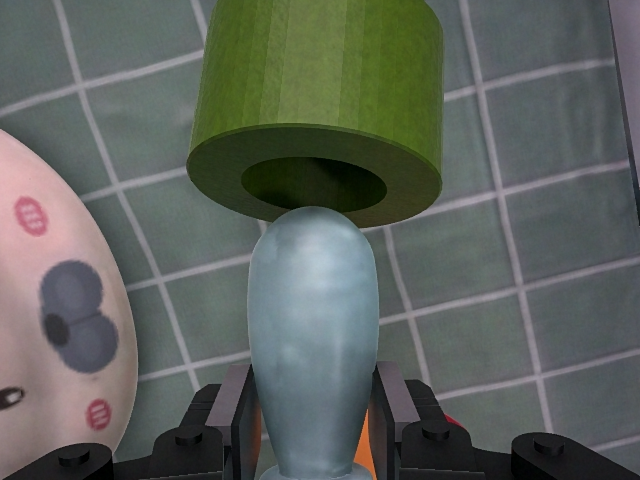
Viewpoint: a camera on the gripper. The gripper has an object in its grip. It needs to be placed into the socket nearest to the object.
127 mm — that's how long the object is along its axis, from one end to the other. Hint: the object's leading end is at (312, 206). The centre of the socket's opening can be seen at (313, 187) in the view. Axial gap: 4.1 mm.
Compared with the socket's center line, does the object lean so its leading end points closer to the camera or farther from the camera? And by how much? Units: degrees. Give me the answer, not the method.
closer, 12.0°
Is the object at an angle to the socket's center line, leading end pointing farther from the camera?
no
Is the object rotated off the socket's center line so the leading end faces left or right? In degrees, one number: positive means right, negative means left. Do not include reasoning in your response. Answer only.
-5.7
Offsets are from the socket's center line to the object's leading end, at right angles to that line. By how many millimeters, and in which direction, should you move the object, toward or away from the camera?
2.2 mm toward the camera
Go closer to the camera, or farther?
Closer.
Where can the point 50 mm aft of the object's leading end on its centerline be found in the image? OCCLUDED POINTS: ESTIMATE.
(315, 414)
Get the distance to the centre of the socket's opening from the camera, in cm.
15.1 cm
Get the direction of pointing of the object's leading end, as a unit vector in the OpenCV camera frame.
[-0.02, -0.99, 0.10]
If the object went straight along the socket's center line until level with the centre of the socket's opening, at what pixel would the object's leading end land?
(313, 191)
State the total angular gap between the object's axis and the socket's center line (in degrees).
13.3°
